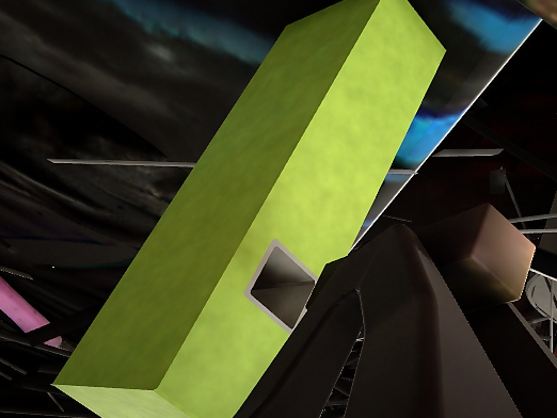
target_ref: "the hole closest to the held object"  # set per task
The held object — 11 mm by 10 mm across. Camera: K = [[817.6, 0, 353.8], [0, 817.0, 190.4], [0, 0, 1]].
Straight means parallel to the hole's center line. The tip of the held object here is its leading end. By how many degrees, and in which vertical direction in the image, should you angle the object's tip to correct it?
8° up
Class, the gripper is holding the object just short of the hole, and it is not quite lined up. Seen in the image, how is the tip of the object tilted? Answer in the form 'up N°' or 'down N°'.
down 8°
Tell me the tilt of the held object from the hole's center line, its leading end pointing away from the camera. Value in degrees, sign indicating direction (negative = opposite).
5
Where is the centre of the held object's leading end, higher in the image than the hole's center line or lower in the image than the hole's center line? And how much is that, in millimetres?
Lower, 3.5 mm
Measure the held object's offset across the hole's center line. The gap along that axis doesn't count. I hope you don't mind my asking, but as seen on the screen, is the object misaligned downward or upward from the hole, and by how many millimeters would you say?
Downward, 3.5 mm
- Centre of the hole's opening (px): [284, 287]
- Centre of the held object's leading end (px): [336, 302]
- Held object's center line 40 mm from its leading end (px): [503, 250]
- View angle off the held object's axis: 38 degrees
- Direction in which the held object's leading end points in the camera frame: [-0.61, 0.29, 0.74]
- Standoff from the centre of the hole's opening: 13.9 mm
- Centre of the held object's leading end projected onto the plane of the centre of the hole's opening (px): [286, 305]
